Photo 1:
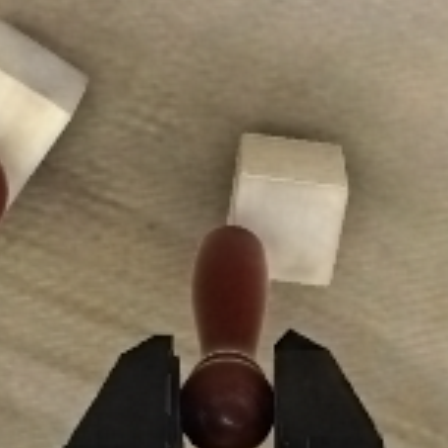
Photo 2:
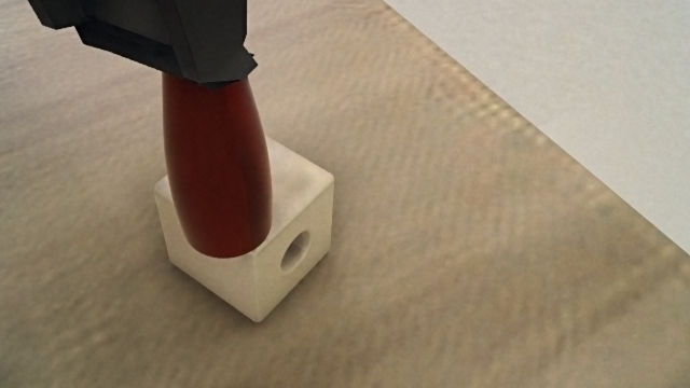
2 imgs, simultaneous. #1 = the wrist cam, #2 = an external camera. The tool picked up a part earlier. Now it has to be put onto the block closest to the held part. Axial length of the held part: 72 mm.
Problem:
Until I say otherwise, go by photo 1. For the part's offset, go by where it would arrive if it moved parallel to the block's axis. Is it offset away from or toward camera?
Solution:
Away
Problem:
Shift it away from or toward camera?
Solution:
Toward
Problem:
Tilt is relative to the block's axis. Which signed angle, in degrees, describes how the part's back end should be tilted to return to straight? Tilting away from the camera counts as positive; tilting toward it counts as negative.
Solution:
+3°
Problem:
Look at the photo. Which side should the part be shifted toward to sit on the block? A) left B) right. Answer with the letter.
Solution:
B
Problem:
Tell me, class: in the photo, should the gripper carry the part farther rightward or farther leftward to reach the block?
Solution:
It should carry it farther rightward.
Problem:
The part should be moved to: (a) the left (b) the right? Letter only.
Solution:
b
